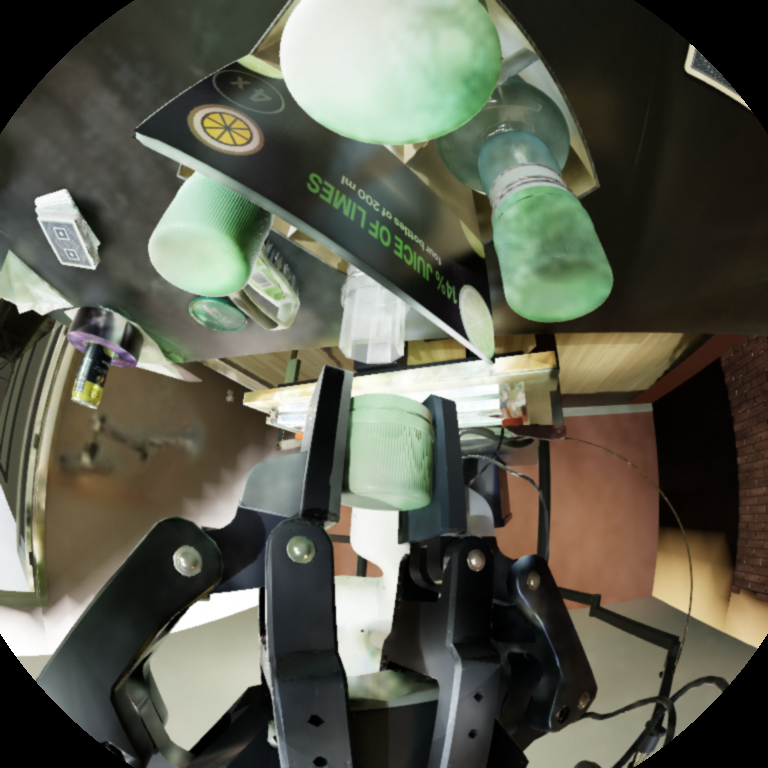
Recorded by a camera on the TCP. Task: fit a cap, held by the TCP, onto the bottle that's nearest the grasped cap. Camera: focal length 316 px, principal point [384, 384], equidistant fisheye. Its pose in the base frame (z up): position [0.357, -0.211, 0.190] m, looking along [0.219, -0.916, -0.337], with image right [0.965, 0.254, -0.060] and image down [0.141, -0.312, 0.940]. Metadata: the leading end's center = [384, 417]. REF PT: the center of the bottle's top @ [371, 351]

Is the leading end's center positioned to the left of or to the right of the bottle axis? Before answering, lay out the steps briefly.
Leading end at [384, 417], bottle at [371, 351]
Gap along the axis ≈ 23.2 mm
Pushed straight on, it lands at [388, 338]
Its miss has a component of 16.4 px to the right
Scale that way ≈ 3.31 px/mm
Offset = 16.4 / 3.31 = 5.0 mm
So: right
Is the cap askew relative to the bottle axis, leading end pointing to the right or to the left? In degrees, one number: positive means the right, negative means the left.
1
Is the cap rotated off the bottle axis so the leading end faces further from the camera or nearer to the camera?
further
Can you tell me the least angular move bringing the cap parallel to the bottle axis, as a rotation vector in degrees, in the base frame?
[12, 4, 0]
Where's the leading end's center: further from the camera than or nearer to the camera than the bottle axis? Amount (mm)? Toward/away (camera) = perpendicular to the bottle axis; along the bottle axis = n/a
nearer, 9.4 mm
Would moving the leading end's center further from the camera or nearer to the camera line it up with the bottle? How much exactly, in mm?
further, 9.4 mm
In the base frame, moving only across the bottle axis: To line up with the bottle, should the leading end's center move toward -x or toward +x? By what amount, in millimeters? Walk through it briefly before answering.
Move to the right ≈ -5.0 mm, along [0.98, 0.21, 0.00]
Move further from the camera ≈ 9.4 mm, along [0.21, -0.98, 0.00]
x: -5.0 × 0.98 + 9.4 × 0.21 = -2.9 mm
So: -x, 2.9 mm
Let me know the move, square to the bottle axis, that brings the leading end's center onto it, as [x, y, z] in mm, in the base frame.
[-2.9, -10.2, 0.0]
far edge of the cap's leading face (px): [381, 435]
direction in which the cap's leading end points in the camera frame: [0.06, -0.84, 0.54]
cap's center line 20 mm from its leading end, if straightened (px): [379, 493]
